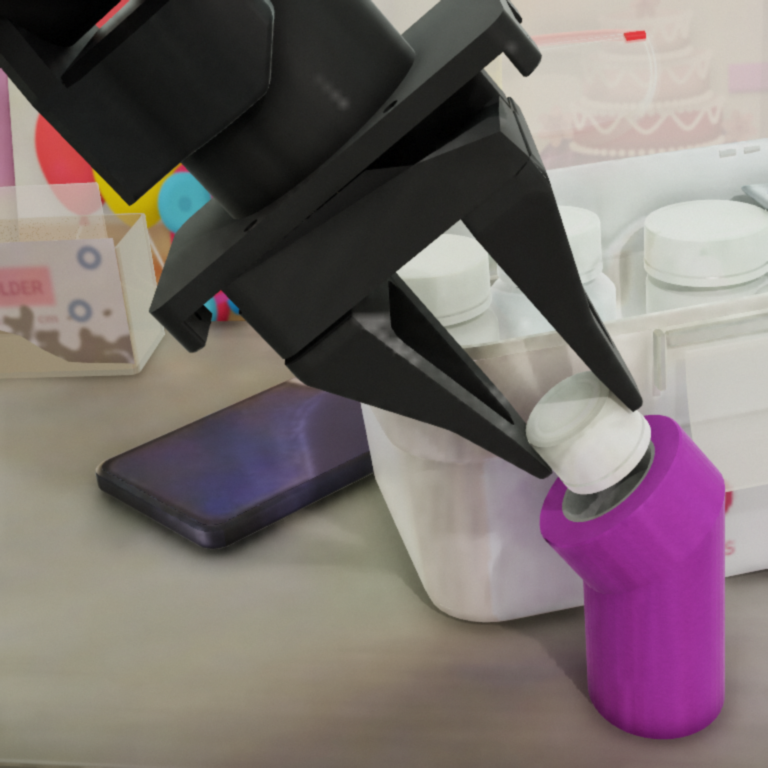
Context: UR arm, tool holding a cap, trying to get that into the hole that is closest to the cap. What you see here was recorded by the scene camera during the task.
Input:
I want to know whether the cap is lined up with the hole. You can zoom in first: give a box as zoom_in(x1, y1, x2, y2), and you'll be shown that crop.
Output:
zoom_in(520, 370, 710, 560)
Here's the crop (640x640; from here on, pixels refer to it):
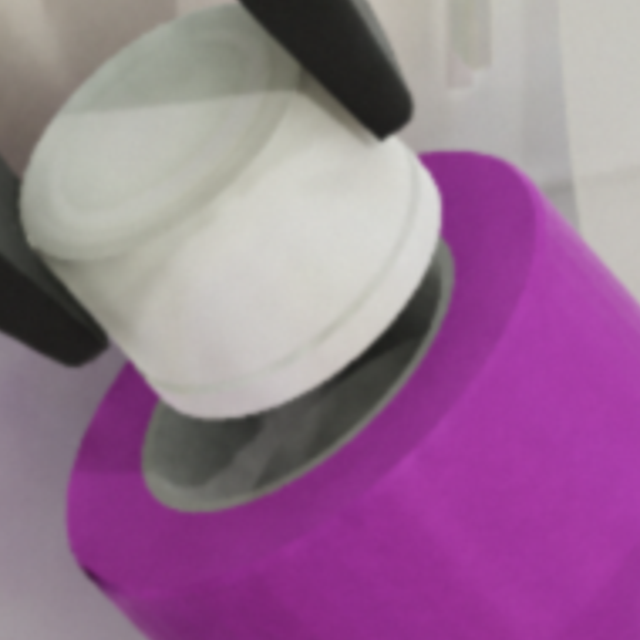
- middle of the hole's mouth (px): (295, 364)
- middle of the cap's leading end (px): (291, 282)
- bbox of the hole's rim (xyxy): [153, 232, 441, 501]
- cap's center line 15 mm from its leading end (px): (179, 153)
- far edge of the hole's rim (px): (242, 305)
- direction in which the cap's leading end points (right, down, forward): [0.62, 0.66, 0.43]
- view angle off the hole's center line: 62.7°
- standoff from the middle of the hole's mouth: 6.5 mm
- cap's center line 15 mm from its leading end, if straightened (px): (169, 147)
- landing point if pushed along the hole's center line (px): (344, 339)

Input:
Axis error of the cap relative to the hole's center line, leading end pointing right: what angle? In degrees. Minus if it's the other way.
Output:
-0.9

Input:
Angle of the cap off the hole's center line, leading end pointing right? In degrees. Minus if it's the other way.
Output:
-0.9

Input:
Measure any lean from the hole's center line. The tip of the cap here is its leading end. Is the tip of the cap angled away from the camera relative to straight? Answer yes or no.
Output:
yes

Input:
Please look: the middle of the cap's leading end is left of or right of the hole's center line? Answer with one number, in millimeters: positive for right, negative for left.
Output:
4.0

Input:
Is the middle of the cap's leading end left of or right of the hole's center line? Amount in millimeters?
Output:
right, 4.0 mm
